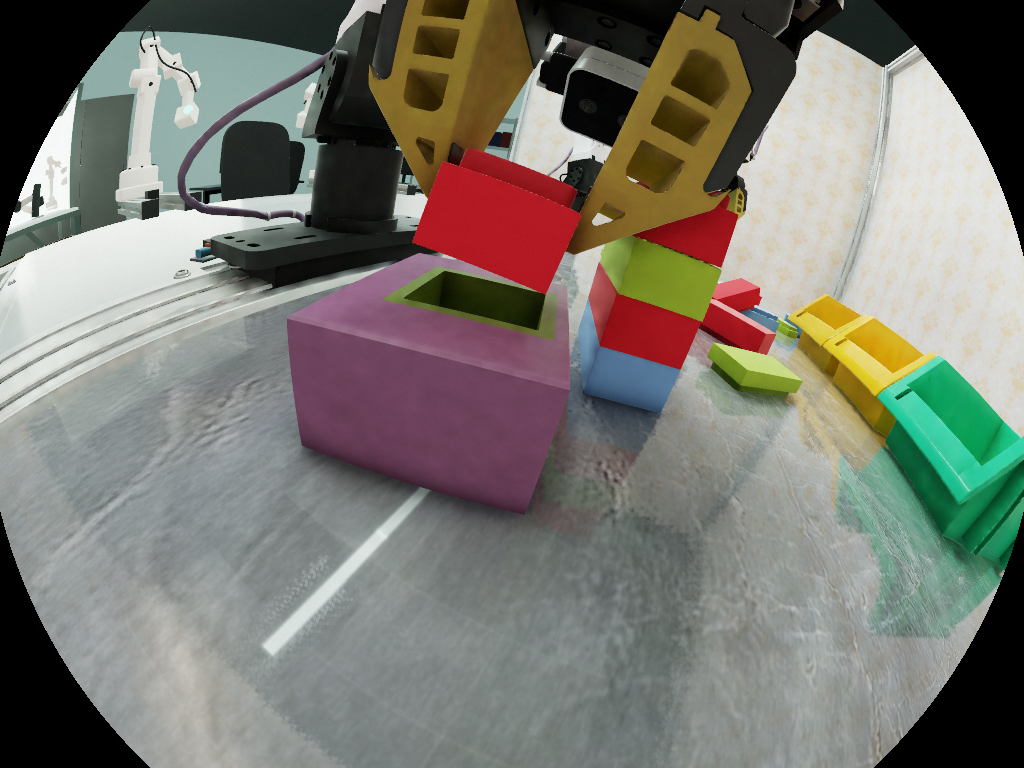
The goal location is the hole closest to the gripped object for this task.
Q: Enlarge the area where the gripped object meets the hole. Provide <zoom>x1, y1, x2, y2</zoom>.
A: <zoom>330, 120, 630, 420</zoom>
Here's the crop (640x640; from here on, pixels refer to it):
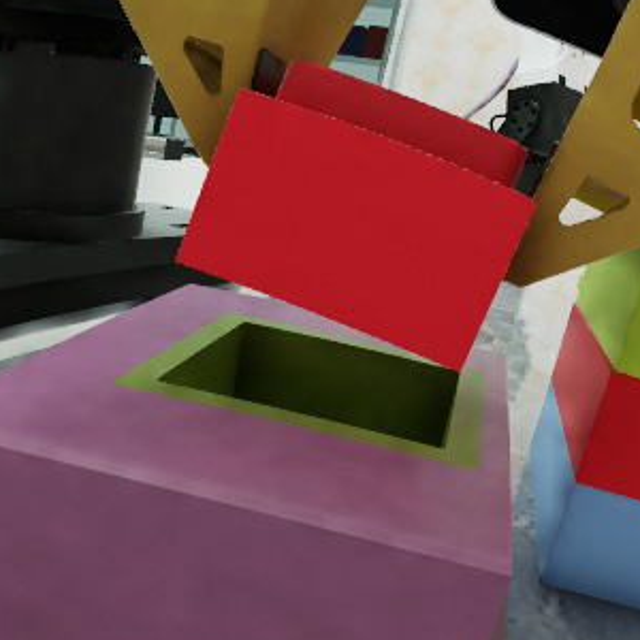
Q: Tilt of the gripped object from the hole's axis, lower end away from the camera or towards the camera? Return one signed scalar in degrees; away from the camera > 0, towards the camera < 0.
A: -4
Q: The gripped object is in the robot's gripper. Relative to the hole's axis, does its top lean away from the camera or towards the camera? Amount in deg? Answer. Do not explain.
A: Away, 4°
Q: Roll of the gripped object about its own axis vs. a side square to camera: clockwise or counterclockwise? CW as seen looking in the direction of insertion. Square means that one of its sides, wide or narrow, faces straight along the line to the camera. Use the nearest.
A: Clockwise
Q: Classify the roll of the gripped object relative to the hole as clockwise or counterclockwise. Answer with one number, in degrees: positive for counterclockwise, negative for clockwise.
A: 3
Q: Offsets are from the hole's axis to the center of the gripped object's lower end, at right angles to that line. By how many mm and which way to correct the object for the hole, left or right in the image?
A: 1 mm right
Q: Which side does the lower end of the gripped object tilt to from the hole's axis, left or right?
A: Left
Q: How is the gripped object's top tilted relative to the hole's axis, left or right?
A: Right
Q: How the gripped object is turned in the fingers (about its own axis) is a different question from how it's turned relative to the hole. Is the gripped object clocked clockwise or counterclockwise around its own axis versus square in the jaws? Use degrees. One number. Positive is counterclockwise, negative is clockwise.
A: 6
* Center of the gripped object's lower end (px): [335, 300]
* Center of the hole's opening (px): [327, 373]
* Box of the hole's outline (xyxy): [154, 321, 460, 449]
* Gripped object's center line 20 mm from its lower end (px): [399, 147]
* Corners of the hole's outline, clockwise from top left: [154, 380], [244, 321], [460, 371], [445, 449]
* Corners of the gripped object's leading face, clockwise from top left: [173, 261], [246, 251], [454, 333], [460, 373]
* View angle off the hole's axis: 73°
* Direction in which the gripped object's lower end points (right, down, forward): [-0.38, 0.83, 0.40]
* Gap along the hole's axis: 0.009 m
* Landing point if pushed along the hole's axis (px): [321, 372]
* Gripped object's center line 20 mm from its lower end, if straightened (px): [370, 137]
